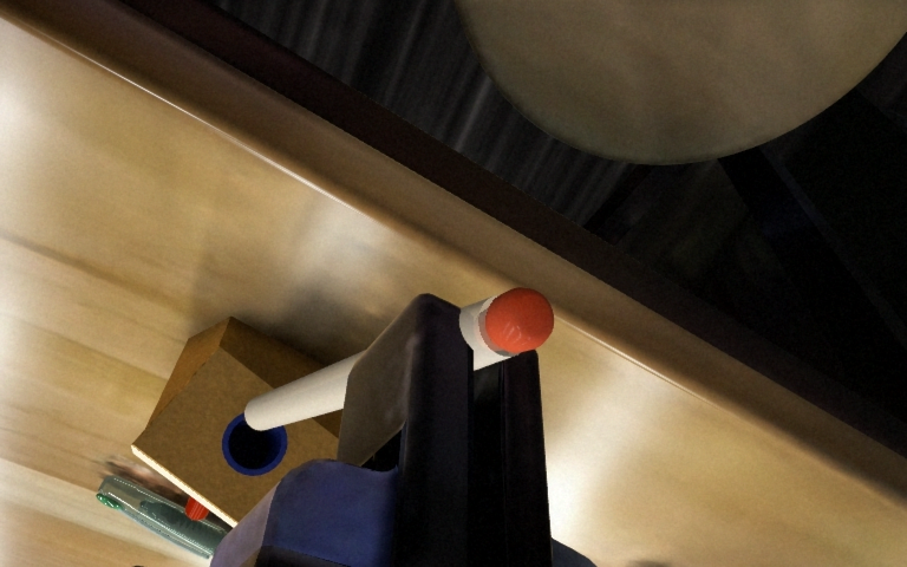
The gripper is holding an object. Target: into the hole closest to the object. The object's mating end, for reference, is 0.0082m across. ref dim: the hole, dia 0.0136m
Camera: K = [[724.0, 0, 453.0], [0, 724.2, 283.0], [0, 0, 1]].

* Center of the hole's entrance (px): (255, 442)
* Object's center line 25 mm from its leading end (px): (272, 409)
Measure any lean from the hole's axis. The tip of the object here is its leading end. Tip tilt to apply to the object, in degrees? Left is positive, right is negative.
-8°
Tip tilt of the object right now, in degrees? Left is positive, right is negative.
+8°
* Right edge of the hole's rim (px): (281, 443)
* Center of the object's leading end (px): (244, 419)
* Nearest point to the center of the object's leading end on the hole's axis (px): (257, 441)
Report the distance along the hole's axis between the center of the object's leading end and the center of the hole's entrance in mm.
Can't tell exactly from nearly end-on: roughly 0 to 15 mm. A side view would help.
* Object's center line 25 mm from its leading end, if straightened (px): (257, 407)
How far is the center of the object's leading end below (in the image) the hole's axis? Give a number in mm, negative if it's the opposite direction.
-5.6
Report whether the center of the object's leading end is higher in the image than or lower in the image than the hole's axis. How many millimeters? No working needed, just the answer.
5.6 mm higher
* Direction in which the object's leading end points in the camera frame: [-0.50, 0.25, 0.83]
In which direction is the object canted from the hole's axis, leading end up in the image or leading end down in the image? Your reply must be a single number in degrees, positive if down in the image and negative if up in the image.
0
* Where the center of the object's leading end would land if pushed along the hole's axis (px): (243, 420)
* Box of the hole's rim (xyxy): [228, 416, 281, 469]
